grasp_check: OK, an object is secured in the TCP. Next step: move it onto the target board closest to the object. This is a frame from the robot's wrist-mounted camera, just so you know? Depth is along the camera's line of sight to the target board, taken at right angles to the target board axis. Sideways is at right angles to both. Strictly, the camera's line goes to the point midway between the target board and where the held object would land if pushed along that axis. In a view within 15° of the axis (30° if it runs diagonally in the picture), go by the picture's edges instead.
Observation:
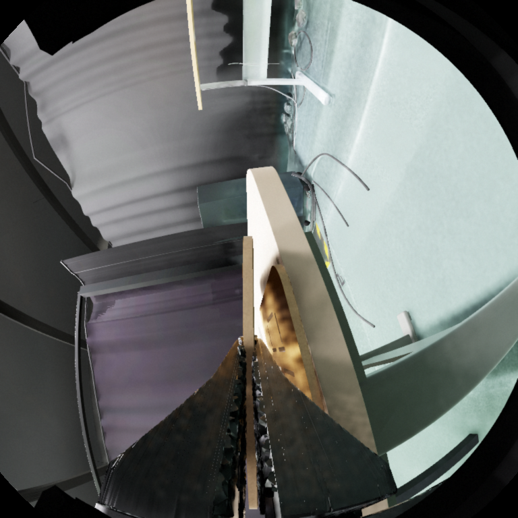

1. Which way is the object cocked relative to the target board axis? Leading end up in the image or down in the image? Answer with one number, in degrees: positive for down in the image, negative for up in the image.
12
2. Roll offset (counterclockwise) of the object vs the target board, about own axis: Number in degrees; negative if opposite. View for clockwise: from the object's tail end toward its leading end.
-9
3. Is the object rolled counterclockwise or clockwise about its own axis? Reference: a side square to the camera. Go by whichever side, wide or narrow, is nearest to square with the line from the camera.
Clockwise
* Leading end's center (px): (253, 365)
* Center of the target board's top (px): (286, 385)
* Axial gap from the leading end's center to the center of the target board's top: 19.1 mm
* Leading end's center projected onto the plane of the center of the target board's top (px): (281, 359)
